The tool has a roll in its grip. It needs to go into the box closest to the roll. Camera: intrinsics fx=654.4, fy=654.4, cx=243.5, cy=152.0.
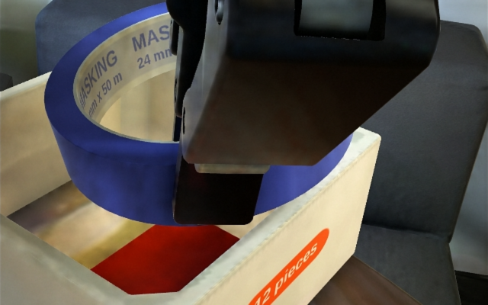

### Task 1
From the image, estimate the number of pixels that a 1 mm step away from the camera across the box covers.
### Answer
1.5
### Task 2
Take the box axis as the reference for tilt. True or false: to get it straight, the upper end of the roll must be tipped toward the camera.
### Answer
False
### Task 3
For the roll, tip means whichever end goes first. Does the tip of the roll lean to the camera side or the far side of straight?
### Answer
It leans to the far side, by 6°.
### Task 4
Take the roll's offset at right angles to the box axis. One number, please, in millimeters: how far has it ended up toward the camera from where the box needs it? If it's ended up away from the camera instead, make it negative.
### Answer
+12.9 mm
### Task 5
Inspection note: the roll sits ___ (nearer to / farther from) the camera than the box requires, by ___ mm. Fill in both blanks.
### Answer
Nearer to, 12.9 mm
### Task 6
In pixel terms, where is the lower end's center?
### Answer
(208, 122)
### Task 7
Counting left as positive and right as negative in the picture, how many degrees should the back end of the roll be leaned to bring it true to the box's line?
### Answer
-11°
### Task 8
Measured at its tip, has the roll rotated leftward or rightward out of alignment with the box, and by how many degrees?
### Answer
Rightward, 11°
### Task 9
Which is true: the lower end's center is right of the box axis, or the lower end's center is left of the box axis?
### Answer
Right
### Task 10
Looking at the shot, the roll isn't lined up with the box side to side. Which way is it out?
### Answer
Right
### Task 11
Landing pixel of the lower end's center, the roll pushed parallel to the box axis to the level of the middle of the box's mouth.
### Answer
(206, 161)
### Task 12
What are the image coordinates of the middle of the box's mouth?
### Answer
(141, 140)
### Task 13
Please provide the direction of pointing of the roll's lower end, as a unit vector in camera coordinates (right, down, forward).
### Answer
[0.10, 0.77, 0.63]
